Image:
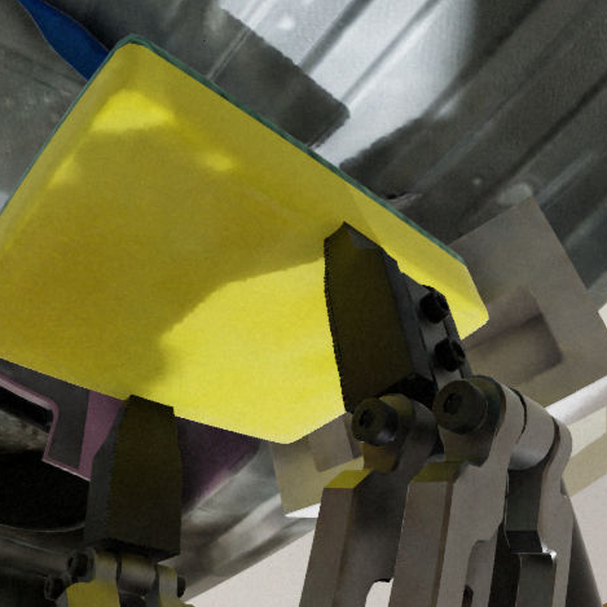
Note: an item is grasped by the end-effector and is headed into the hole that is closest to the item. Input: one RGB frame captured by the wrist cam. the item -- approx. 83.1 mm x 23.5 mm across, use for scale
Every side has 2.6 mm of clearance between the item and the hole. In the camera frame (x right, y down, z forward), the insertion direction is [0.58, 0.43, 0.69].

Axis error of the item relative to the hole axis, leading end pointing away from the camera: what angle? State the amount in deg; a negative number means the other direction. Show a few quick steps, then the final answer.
If it were straight, the item would be seen about 30° from end-on
It's seen about 42° from end-on
Its back end leans 42 - 30 = 12° farther from the camera, so its leading end points closer to the camera
So: -12
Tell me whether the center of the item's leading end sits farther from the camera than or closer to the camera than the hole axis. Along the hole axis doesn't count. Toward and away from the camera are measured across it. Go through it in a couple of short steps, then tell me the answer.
Leading end at [373, 360], hole at [420, 384]
Gap along the axis ≈ 10.9 mm
Pushed straight in, it lands at [387, 368]
Its miss has a component of 36.9 px farther from the camera
Scale that way ≈ 2.72 px/mm
Offset = 36.9 / 2.72 = 13.6 mm
So: farther
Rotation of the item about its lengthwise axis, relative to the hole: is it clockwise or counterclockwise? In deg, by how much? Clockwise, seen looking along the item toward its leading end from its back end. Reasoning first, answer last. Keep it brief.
Across its leading end, its midline runs from [284, 416] to [477, 289]
Matched to the hole, that would run from [284, 412] to [479, 292]
So it's rolled about 2° counterclockwise
So: counterclockwise, 2°
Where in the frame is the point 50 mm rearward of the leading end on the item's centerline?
[253, 310]
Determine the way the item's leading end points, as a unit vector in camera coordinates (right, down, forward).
[0.73, 0.42, 0.54]
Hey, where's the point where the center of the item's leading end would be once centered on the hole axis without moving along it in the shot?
[407, 377]
